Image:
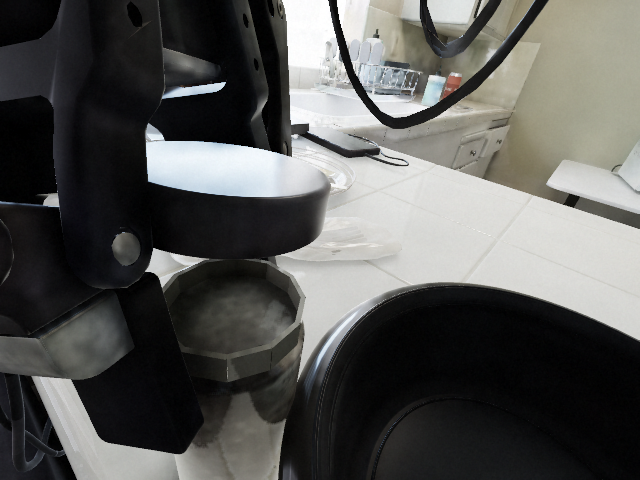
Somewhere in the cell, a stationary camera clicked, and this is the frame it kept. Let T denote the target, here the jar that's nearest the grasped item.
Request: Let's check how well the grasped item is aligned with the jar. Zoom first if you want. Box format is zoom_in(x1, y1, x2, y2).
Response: zoom_in(60, 120, 360, 420)
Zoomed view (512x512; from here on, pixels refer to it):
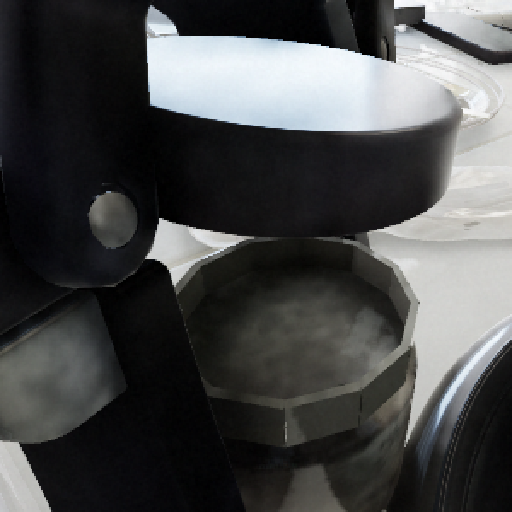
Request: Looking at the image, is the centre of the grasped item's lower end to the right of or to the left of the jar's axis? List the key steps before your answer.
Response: Leading end at [285, 155], jar at [296, 303]
Gap along the axis ≈ 24.6 mm
Pushed straight on, it lands at [288, 295]
Its miss has a component of 7.7 px to the left
Scale that way ≈ 6.66 px/mm
Offset = 7.7 / 6.66 = 1.2 mm
=> Left
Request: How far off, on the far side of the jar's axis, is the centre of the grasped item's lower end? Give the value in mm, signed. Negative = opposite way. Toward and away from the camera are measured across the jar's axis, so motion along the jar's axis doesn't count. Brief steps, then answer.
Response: Leading end at [285, 155], jar at [296, 303]
Gap along the axis ≈ 24.6 mm
Pushed straight on, it lands at [288, 295]
Its miss has a component of 8.5 px further from the camera
Scale that way ≈ 4.29 px/mm
Offset = 8.5 / 4.29 = 2.0 mm
=> 2.0
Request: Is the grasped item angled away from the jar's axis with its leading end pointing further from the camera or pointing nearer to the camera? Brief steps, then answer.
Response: If it were straight, the grasped item would be seen about 63° from end-on
It's seen about 68° from end-on
Its back end leans 68 - 63 = 5° further from the camera, so its leading end points nearer to the camera
=> Nearer
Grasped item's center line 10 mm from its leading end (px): [288, 81]
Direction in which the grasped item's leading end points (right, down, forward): [-0.17, 0.89, 0.42]
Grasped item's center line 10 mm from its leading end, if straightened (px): [284, 83]
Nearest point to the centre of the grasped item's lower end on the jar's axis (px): [294, 162]
